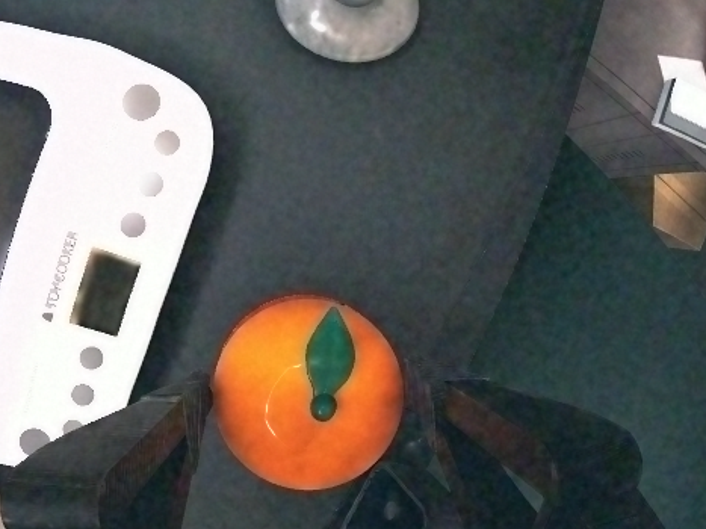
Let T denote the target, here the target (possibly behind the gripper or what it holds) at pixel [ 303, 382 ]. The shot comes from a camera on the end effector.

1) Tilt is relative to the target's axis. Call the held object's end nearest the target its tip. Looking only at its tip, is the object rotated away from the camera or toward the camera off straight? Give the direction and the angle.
Away from the camera, 8°

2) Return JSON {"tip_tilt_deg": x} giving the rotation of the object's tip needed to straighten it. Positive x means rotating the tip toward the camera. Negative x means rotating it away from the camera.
{"tip_tilt_deg": 8}

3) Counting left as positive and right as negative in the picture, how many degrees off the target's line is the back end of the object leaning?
-3°

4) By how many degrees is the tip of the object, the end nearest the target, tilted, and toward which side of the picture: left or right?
3° to the left
